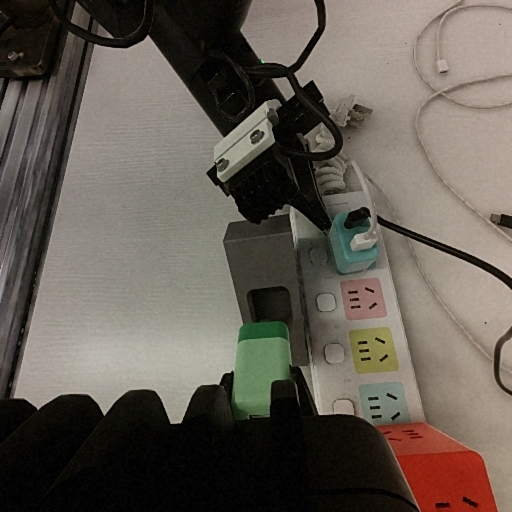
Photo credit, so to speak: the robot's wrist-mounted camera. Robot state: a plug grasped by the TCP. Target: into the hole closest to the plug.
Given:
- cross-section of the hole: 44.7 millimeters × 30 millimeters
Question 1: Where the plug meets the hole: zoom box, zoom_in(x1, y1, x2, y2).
zoom_in(140, 240, 370, 470)
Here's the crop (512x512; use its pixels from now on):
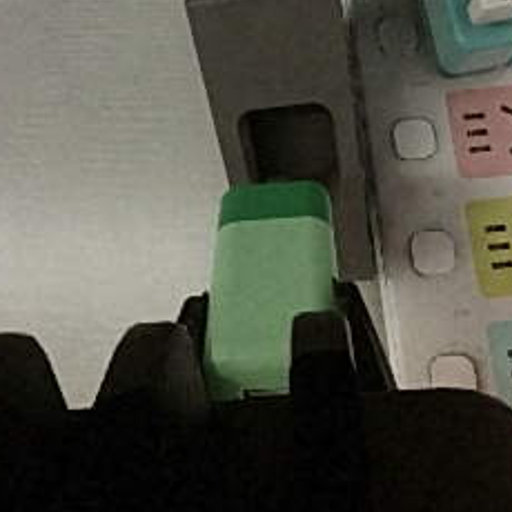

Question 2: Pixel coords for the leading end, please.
(280, 196)

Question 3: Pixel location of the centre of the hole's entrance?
(292, 163)

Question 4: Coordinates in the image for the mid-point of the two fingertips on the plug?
(275, 307)

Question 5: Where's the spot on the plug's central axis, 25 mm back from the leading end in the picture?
(281, 269)

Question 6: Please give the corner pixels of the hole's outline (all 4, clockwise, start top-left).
(233, 112), (330, 100), (345, 210), (257, 219)

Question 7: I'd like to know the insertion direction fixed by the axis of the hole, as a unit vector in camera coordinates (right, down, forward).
[0.04, -0.47, 0.88]

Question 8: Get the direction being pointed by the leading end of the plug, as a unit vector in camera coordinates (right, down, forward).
[0.03, -0.48, 0.88]

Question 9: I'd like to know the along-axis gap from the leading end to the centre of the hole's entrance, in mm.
29

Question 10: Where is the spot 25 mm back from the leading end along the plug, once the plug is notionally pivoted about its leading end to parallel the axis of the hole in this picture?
(279, 269)

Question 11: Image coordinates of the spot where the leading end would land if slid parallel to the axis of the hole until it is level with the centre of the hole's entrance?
(281, 131)

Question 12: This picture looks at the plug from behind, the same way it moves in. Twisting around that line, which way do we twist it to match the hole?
Counterclockwise.

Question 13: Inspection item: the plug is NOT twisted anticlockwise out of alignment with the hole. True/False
True

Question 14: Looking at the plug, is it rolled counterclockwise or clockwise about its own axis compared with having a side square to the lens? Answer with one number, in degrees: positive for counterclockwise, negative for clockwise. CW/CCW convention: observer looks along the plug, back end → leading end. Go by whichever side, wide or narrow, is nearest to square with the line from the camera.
5.8

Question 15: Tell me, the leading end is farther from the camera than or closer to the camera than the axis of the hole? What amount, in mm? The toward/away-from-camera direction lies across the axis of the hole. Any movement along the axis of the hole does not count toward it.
13 mm closer

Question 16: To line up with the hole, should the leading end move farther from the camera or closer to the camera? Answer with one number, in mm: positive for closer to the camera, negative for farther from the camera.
-13

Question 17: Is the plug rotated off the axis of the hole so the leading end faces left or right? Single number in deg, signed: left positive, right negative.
0.8

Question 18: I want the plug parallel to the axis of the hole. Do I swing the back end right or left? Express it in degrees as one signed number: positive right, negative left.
-0.8

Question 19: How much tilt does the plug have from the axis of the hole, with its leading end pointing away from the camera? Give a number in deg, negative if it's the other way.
-0.5

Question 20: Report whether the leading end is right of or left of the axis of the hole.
Left
